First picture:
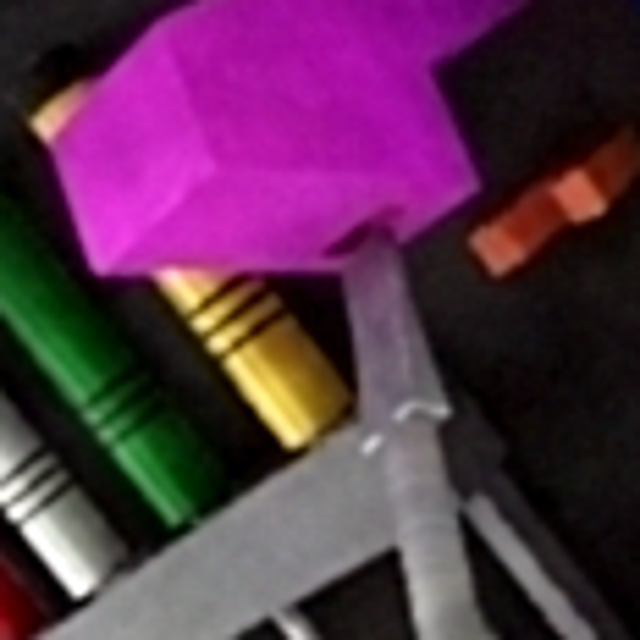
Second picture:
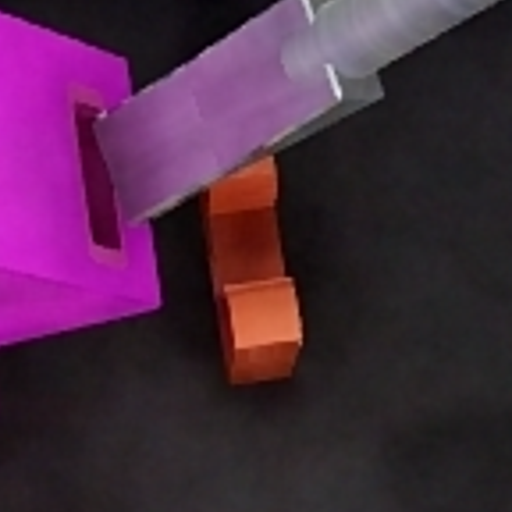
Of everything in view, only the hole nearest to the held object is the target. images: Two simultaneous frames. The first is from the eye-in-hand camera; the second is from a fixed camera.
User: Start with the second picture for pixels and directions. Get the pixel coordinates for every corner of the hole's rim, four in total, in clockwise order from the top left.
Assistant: [72, 99], [101, 109], [122, 251], [92, 244]
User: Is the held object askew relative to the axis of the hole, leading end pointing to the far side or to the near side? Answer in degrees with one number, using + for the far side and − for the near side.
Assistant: 18
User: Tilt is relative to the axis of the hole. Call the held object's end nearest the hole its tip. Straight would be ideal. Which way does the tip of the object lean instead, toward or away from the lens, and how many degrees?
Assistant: Away from the lens, 18°
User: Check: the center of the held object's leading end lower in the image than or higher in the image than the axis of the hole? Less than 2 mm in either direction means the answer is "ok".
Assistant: ok
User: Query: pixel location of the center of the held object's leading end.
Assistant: [114, 174]
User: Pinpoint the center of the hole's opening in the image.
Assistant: [97, 175]
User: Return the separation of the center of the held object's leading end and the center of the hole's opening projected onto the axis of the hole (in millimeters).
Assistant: 2 mm
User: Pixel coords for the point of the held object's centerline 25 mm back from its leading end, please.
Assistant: [334, 46]
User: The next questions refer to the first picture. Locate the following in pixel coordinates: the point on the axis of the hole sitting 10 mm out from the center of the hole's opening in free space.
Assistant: [395, 309]
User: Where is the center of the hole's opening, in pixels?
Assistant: [364, 232]
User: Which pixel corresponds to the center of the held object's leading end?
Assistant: [365, 245]
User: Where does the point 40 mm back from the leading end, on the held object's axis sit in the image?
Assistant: [432, 550]
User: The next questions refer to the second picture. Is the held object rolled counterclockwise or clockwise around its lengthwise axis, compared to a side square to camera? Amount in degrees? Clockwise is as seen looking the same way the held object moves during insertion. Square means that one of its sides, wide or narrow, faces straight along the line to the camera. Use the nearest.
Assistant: clockwise, 17°
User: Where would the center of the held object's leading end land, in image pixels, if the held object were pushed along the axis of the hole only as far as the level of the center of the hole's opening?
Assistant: [96, 178]
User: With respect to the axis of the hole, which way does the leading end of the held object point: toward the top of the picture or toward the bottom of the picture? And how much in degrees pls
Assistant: down, 12°
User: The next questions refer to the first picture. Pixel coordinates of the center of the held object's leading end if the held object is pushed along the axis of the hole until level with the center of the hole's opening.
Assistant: [360, 233]
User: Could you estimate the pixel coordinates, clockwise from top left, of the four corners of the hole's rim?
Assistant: [315, 256], [384, 205], [413, 207], [345, 257]
